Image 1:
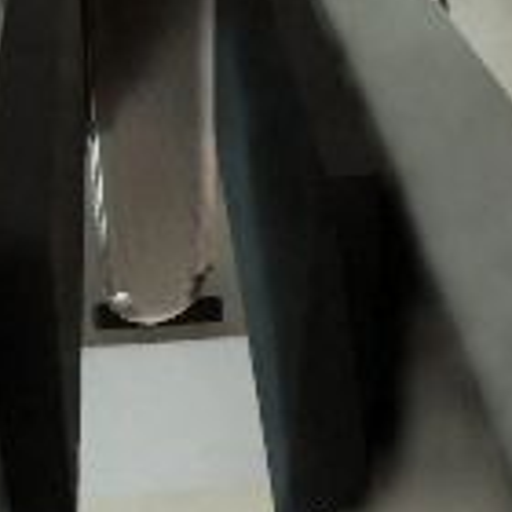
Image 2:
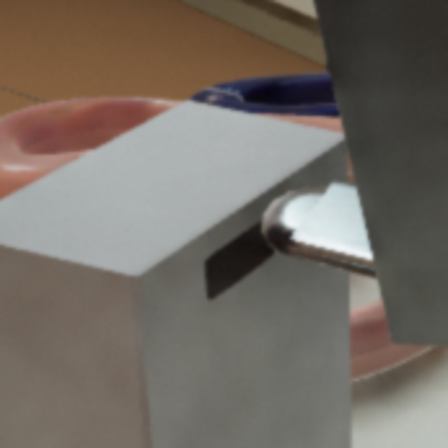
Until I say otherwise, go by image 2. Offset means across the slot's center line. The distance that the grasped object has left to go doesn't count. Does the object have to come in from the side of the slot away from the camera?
No
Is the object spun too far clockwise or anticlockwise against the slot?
anticlockwise
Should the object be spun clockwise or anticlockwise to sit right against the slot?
clockwise
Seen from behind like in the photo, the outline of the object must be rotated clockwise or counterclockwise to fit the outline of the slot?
clockwise
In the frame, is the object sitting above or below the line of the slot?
Above
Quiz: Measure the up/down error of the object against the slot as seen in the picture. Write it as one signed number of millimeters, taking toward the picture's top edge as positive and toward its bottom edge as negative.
+4.9 mm
